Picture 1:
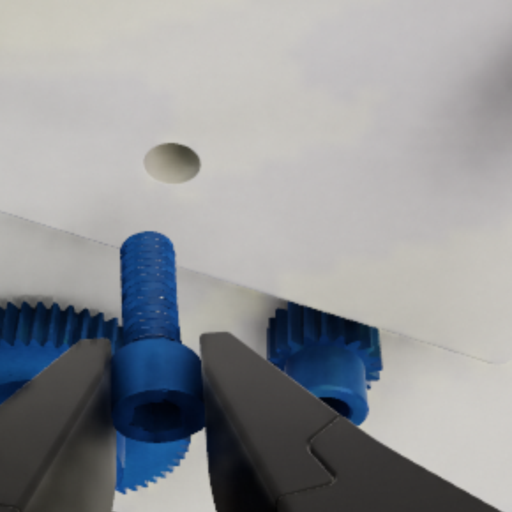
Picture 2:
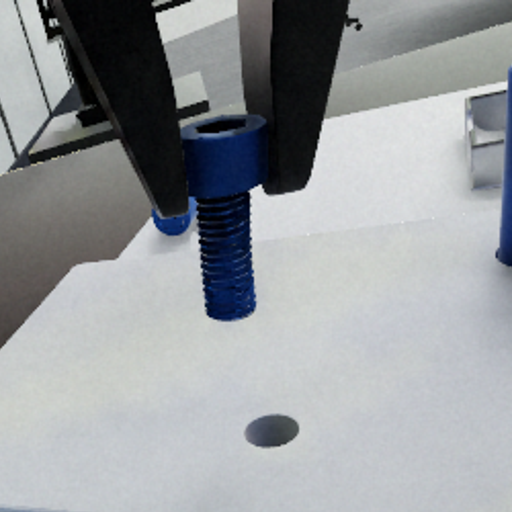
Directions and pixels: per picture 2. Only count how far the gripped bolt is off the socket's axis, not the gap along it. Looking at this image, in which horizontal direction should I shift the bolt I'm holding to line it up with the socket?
To the right.
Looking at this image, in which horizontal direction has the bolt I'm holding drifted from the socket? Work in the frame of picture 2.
To the left.
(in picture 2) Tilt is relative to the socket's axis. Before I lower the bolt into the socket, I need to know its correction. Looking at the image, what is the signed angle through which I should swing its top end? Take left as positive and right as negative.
7°
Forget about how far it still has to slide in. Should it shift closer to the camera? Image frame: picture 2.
Yes
